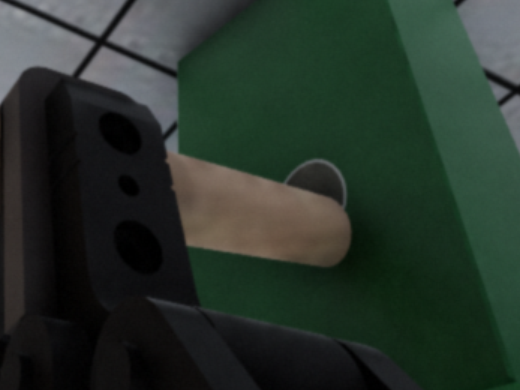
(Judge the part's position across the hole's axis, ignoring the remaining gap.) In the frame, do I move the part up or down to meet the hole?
up

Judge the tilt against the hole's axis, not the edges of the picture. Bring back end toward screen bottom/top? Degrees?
Toward screen top, 12°

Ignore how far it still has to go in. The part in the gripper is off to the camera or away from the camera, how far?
To the camera, 10.9 mm.

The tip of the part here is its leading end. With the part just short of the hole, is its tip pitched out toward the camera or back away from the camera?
Back away from the camera

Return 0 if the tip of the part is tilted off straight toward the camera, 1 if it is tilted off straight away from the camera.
1

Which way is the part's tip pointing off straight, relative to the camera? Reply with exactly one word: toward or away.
away
